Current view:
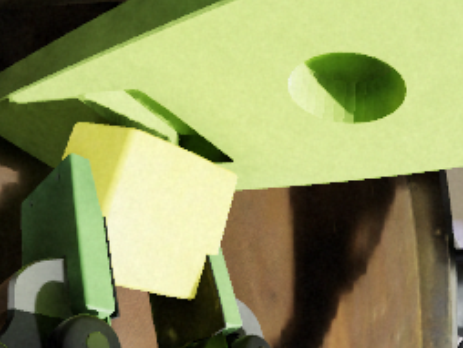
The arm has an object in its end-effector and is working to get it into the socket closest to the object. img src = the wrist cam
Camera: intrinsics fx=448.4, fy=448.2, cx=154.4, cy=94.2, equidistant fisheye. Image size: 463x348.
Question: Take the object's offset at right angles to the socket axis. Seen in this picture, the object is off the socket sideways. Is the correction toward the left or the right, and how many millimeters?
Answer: Toward the left, 2.0 mm
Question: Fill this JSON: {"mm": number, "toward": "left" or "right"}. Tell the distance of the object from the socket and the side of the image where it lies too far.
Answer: {"mm": 2.0, "toward": "right"}
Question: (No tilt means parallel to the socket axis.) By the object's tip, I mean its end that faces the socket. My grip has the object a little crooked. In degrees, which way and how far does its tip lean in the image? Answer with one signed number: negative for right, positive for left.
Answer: 2.7°
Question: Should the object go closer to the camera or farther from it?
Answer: Farther
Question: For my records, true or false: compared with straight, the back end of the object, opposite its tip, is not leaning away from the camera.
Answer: False
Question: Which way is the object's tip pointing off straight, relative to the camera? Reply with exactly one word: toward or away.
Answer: toward
